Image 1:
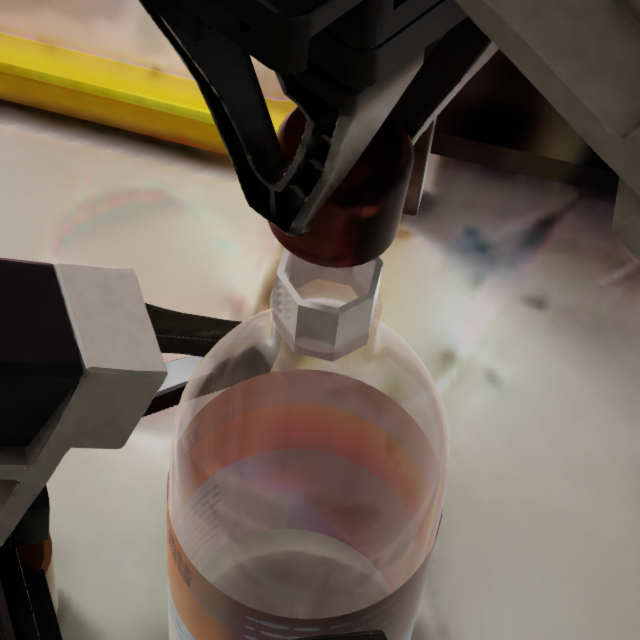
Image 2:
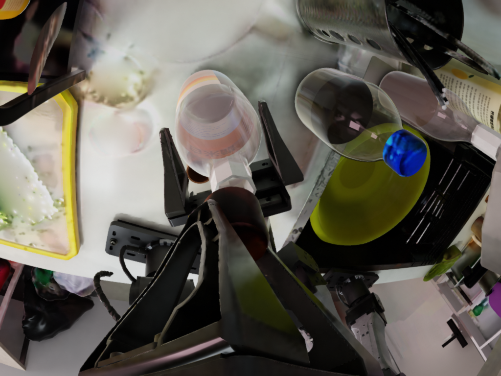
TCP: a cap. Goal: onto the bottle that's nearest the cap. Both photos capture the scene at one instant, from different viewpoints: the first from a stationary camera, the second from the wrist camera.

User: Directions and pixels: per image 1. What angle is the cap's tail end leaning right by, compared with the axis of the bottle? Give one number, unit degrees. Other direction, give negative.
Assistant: 3.2
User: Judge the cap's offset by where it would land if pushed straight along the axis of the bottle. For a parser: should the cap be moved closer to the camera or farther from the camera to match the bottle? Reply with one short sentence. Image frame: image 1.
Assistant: It should be moved closer to the camera.
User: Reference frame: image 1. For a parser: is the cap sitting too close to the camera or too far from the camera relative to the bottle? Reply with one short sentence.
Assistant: It is too far from the camera.
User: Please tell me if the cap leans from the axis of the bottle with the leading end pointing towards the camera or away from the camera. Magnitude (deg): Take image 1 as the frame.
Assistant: Towards, 4.2°
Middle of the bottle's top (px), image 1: (330, 268)
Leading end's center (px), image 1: (332, 213)
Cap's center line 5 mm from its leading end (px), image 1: (335, 198)
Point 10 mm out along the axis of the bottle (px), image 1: (333, 242)
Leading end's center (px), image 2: (231, 212)
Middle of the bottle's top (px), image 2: (235, 193)
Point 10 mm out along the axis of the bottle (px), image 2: (238, 205)
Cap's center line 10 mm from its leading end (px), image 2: (233, 225)
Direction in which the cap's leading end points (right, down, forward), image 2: [-0.15, -0.50, 0.85]
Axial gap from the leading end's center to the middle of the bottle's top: 14.6 mm
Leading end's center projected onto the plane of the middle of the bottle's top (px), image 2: (226, 194)
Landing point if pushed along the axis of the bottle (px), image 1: (328, 250)
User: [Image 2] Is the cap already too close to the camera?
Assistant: Yes
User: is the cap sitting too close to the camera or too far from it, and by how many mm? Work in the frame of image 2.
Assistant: too close to the camera, 0.8 mm
